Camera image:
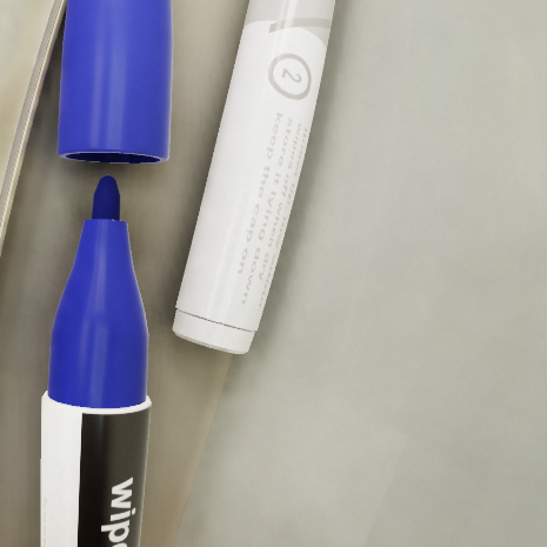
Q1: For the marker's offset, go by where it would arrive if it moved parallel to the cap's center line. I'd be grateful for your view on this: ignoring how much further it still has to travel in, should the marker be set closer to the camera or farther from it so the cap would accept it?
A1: farther

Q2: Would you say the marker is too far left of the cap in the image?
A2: Yes

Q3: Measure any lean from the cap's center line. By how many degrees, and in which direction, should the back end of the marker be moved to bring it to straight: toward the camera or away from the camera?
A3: 6.9°, away from the camera
